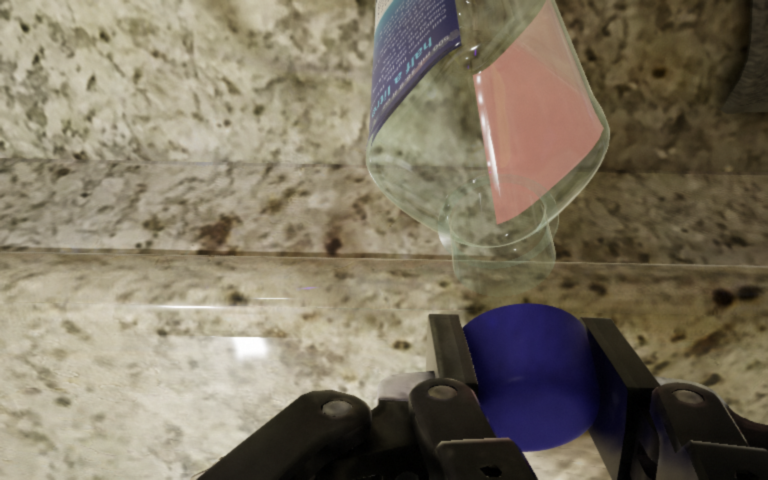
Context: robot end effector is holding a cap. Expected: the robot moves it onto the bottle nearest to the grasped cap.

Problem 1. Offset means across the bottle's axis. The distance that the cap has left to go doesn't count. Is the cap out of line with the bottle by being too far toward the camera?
No

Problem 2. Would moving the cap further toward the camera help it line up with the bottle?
Yes
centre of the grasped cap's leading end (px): (519, 347)
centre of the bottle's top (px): (503, 261)
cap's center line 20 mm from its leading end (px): (531, 421)
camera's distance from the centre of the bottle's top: 17.8 cm
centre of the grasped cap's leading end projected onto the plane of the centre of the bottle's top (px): (508, 283)
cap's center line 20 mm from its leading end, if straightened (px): (531, 420)
